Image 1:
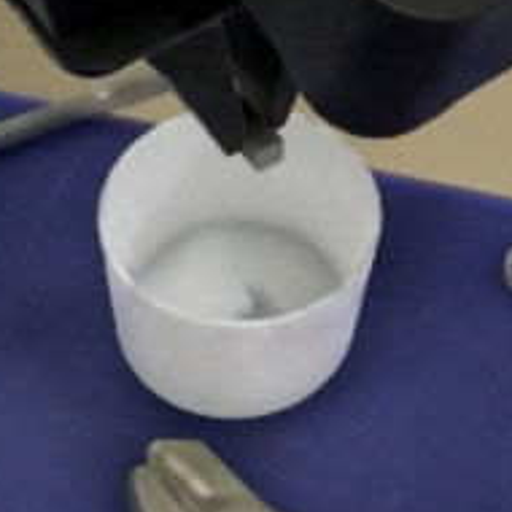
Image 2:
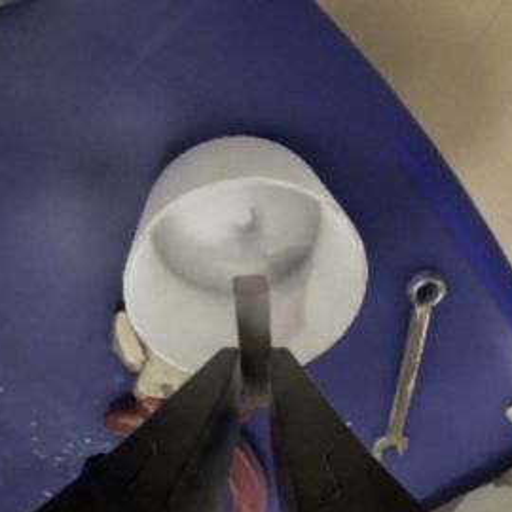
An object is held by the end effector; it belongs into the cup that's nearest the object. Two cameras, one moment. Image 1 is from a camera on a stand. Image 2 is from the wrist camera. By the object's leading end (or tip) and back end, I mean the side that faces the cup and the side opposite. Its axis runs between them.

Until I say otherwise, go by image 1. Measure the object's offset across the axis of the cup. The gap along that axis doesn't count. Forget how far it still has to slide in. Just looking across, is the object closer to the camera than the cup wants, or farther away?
farther away
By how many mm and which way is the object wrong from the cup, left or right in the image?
3.4 mm left
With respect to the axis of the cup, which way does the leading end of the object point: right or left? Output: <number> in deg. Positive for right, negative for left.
0
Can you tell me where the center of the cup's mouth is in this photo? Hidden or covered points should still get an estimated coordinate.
x=242, y=205
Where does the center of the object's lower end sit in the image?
x=229, y=122
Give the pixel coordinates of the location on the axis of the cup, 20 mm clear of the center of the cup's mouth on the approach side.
x=244, y=148
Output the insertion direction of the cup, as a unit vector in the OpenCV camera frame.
[-0.09, 0.69, 0.72]
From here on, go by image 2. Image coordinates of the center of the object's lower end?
x=252, y=336
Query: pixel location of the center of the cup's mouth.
x=247, y=294
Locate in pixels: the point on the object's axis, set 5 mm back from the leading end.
x=254, y=351
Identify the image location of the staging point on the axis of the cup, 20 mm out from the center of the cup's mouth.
x=254, y=342
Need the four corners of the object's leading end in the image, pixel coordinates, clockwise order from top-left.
x=231, y=275, x=265, y=272, x=270, y=386, x=242, y=389
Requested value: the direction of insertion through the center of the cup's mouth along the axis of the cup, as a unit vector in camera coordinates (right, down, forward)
[-0.10, -0.69, 0.72]
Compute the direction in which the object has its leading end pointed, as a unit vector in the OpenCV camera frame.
[-0.11, -0.67, 0.73]
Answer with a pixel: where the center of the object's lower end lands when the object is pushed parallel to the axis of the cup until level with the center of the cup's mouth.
x=244, y=278
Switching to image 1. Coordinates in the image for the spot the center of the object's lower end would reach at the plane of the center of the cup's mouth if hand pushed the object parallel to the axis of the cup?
x=228, y=192
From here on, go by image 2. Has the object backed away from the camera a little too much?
No
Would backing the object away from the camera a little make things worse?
No
